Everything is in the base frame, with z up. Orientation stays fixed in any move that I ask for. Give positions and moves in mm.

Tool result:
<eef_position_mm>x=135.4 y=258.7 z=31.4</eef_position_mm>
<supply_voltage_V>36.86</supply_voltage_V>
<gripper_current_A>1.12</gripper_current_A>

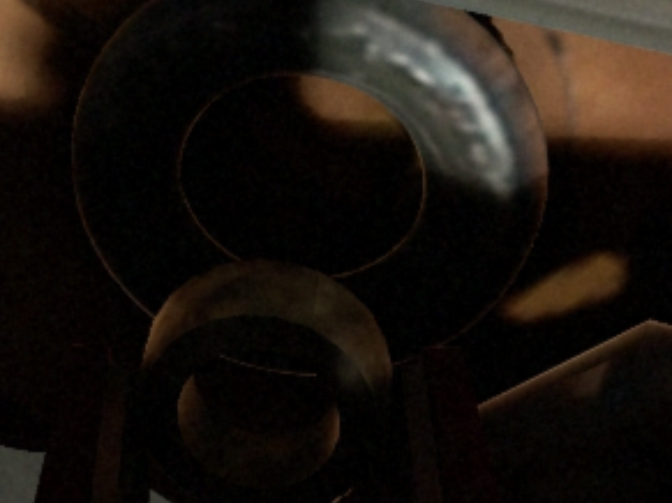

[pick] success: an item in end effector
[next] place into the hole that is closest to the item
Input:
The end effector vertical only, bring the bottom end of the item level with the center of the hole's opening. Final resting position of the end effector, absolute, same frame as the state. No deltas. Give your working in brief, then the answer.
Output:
Now at x=135.4 y=258.7 z=31.4
Move by x=0.0 y=0.0 z=-20.4
x: 135.4 + 0.0 = 135.4
y: 258.7 + 0.0 = 258.7
z: 31.4 - 20.4 = 11.0
Answer: x=135.4 y=258.7 z=11.0
